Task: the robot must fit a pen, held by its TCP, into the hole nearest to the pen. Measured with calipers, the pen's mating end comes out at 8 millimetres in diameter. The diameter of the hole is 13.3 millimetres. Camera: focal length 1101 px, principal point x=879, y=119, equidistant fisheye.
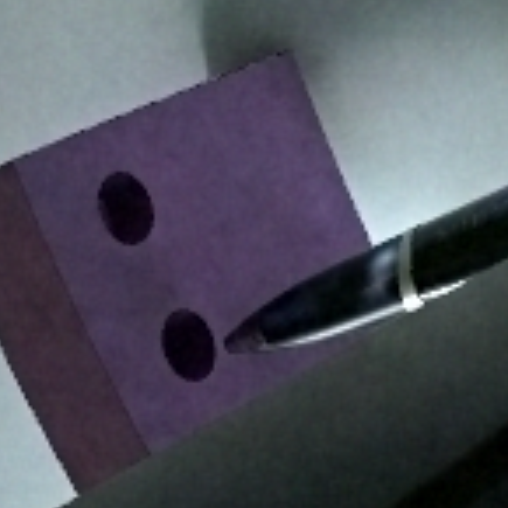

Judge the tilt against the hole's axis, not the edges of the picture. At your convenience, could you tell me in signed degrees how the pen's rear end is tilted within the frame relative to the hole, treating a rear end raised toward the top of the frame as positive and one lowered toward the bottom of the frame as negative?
+3°

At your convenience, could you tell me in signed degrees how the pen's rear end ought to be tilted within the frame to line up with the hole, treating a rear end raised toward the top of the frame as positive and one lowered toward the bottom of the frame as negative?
-3°

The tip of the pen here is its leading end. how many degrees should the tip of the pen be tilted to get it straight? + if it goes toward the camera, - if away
+6°

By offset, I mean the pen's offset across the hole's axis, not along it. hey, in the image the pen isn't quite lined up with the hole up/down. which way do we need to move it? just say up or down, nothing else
up

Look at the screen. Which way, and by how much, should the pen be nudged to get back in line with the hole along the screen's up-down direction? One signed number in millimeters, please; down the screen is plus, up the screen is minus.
-2 mm
